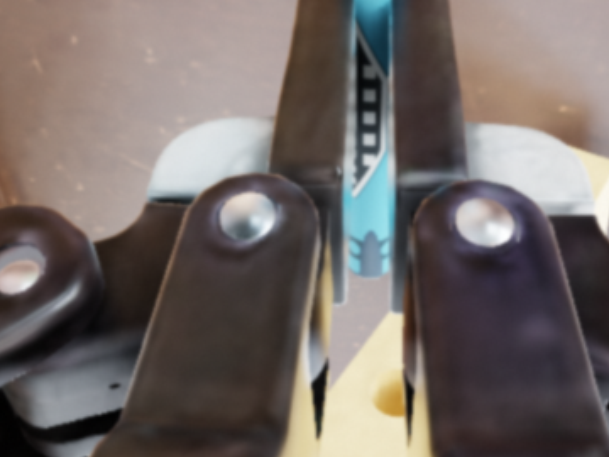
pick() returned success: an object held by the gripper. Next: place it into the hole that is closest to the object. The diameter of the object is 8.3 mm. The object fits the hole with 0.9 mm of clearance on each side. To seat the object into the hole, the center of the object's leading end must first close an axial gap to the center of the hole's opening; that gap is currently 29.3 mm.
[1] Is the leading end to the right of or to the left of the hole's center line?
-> Left
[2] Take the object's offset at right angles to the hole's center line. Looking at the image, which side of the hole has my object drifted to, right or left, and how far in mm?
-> Left, 4.4 mm
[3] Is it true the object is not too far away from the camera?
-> No
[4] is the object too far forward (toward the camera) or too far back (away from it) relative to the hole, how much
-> too far back, 3.3 mm
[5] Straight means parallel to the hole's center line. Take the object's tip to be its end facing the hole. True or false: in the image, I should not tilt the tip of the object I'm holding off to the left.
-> True
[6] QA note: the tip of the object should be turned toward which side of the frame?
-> Right
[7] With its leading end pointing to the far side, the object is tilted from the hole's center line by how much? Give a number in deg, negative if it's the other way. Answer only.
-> 6
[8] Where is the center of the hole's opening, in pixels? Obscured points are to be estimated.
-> (397, 392)
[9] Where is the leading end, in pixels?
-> (369, 265)
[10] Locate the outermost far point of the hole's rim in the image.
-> (396, 369)
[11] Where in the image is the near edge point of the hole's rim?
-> (397, 417)
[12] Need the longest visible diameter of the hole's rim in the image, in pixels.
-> 55
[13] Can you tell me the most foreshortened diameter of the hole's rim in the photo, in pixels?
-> 47
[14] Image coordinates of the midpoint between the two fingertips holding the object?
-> (371, 30)
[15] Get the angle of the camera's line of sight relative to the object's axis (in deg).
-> 38
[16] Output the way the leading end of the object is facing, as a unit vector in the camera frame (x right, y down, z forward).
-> [0.02, 0.78, 0.63]
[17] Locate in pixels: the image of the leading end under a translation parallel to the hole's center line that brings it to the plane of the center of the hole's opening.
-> (373, 376)
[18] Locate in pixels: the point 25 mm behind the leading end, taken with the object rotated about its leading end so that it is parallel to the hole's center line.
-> (366, 147)
